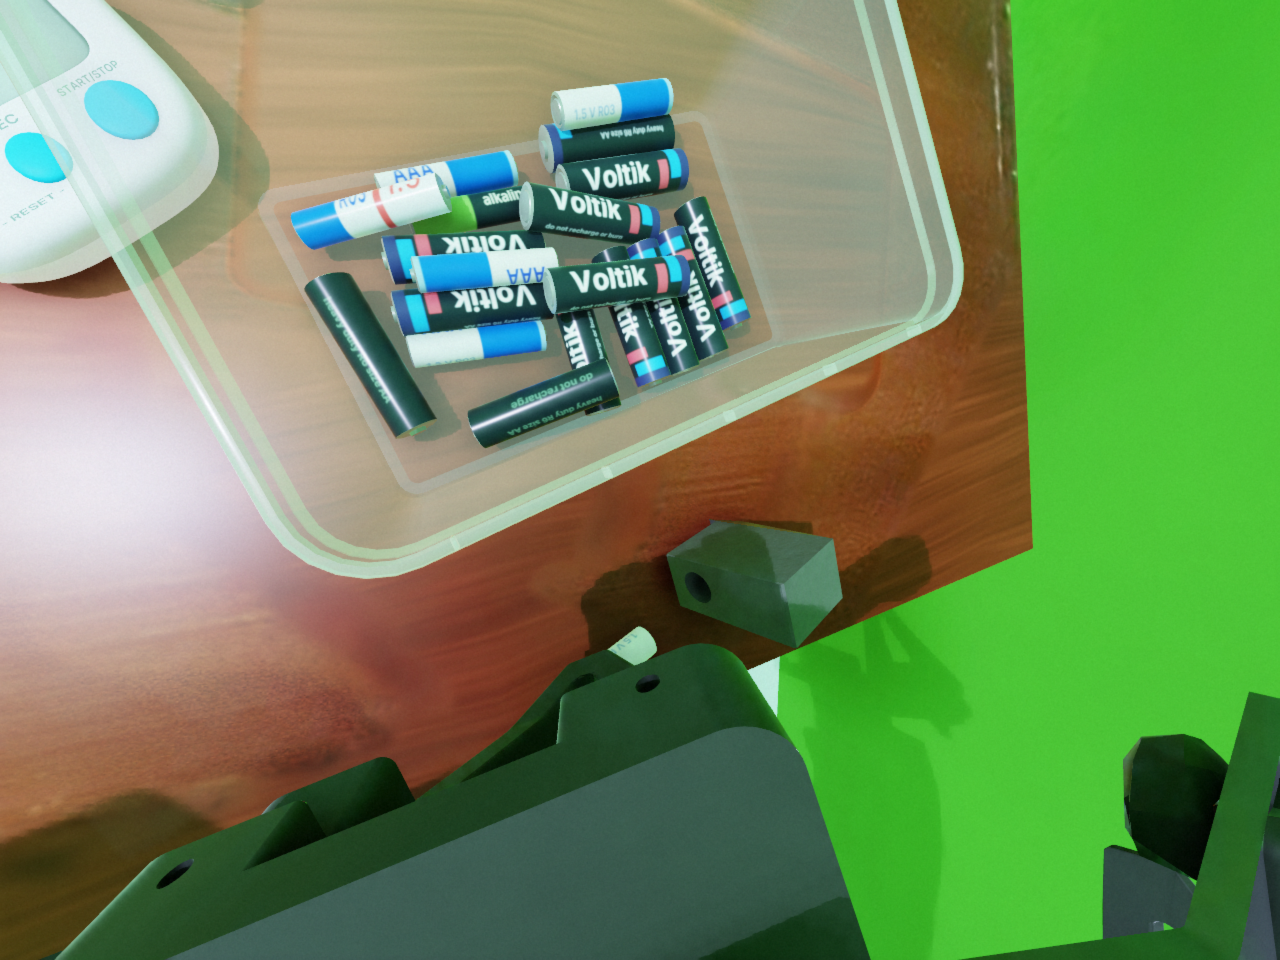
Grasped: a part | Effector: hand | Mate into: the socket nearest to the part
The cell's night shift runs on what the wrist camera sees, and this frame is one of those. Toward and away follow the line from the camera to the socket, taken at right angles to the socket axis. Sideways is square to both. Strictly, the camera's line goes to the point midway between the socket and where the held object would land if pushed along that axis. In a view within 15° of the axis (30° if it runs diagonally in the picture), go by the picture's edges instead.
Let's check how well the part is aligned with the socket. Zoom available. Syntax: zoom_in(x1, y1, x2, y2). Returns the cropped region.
zoom_in(600, 560, 750, 710)
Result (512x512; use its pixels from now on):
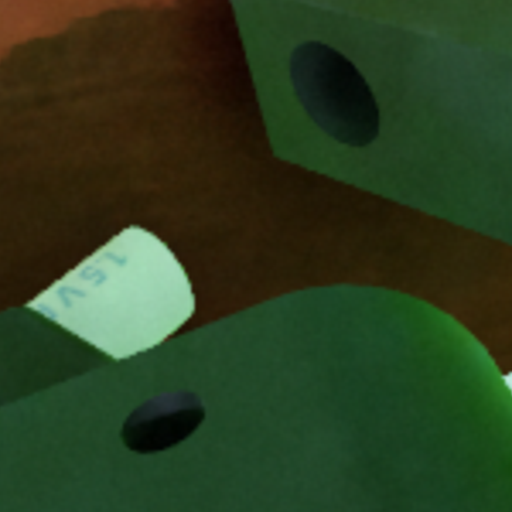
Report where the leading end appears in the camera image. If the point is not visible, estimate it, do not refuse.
(160, 270)
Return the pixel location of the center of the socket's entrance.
(333, 94)
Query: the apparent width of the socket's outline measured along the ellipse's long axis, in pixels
123 px
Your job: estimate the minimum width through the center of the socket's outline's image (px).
67 px
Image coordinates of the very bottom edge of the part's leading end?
(192, 315)
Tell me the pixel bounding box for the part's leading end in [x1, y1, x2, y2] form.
[124, 224, 197, 316]
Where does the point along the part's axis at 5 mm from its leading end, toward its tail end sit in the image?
(123, 300)
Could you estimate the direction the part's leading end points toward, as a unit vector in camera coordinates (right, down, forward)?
[0.73, -0.37, 0.58]
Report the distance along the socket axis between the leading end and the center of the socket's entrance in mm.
27.0 mm
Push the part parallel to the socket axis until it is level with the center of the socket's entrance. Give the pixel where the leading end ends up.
(338, 128)
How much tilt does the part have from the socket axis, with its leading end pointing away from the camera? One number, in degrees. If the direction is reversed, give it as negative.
0
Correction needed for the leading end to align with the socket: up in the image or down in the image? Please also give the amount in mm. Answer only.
Up, 3.2 mm
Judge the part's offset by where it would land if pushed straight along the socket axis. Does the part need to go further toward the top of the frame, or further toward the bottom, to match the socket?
Further toward the top
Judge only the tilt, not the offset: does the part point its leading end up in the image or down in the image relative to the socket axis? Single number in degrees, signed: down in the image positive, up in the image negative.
0
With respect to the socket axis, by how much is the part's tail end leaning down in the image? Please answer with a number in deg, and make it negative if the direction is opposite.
0
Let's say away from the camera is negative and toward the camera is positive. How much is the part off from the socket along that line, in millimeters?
-3.2 mm
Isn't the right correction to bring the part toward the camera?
Yes
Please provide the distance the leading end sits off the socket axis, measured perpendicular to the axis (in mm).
4.5 mm
